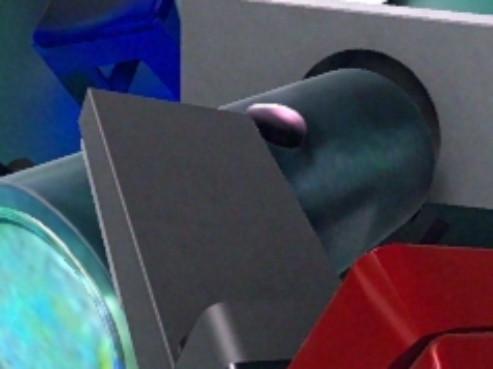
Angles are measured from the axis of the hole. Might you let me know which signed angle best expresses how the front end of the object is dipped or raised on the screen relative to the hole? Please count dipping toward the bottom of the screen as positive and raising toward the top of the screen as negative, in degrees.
-3°
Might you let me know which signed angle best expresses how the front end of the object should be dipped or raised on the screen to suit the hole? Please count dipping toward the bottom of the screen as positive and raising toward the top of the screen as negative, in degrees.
+3°
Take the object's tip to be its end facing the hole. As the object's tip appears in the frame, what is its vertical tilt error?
Tip tilted up
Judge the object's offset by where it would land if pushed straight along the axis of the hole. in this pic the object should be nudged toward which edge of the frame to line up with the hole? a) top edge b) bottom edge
a
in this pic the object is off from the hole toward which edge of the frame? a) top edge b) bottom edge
b
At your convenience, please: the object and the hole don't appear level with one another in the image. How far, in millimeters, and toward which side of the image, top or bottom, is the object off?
Toward the bottom, 4.2 mm
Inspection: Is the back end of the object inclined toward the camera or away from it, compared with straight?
The back end is inclined 4° away from the camera.
